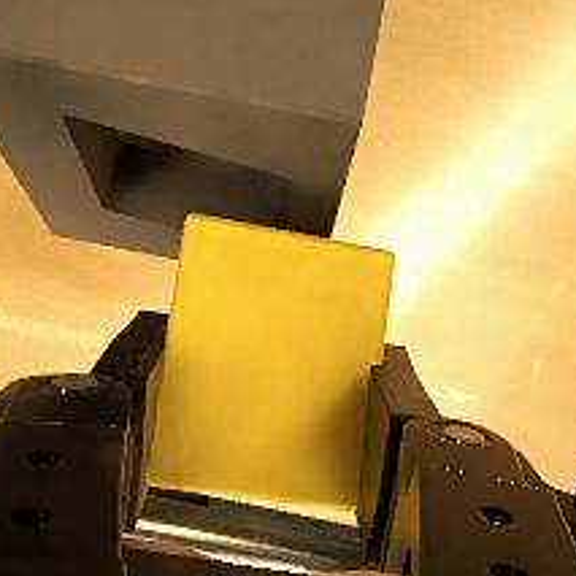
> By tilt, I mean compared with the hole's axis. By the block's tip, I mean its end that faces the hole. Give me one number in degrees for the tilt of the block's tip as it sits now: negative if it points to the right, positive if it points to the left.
+4°
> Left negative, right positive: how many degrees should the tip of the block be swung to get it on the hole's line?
4°
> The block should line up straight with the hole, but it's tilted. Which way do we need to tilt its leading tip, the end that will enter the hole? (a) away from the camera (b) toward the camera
a
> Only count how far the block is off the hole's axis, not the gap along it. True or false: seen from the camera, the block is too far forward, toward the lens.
False
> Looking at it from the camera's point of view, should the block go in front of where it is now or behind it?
front
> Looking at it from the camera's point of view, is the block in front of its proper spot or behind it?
behind
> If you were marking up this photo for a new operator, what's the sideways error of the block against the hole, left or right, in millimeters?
Right, 19 mm
